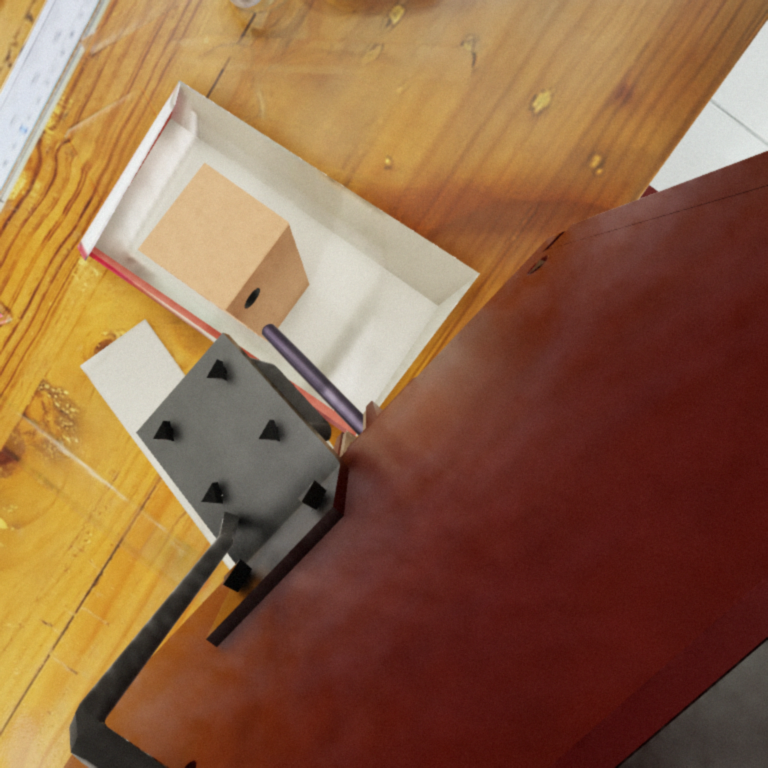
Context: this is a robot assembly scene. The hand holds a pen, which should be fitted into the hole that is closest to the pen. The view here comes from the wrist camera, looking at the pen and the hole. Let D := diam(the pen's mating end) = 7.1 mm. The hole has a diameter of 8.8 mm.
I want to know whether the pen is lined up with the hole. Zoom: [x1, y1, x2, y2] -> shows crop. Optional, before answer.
[200, 240, 350, 390]
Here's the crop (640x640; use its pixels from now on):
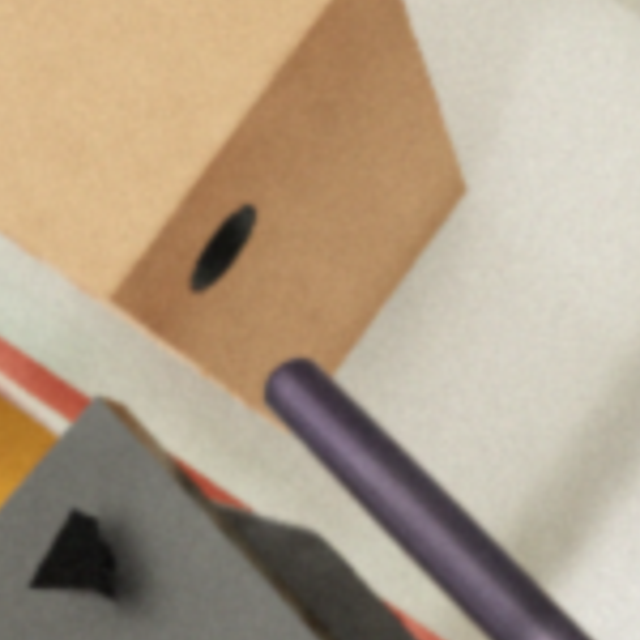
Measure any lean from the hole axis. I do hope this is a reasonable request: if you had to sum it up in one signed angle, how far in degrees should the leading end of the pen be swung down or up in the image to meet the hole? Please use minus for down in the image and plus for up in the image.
-10°
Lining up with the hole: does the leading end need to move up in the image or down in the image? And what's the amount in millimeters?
6.8 mm up
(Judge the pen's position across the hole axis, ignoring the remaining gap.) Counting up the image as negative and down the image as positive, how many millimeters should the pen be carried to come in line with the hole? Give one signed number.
-6.8 mm
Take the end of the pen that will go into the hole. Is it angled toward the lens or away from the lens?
Away from the lens
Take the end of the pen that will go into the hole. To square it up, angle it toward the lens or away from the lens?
Toward the lens
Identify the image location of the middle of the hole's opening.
[223, 249]
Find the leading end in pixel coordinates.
[284, 376]
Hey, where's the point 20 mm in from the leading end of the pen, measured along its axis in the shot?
[418, 514]
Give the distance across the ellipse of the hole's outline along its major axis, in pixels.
92
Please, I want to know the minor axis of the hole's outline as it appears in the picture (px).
29
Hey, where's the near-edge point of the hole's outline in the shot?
[211, 239]
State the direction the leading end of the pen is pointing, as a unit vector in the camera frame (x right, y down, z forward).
[-0.70, -0.69, 0.21]
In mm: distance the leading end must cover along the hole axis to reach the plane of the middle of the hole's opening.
11.9 mm
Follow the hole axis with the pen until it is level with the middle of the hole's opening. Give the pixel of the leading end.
[183, 306]
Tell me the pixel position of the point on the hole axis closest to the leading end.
[324, 319]
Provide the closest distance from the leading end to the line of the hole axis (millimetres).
6.8
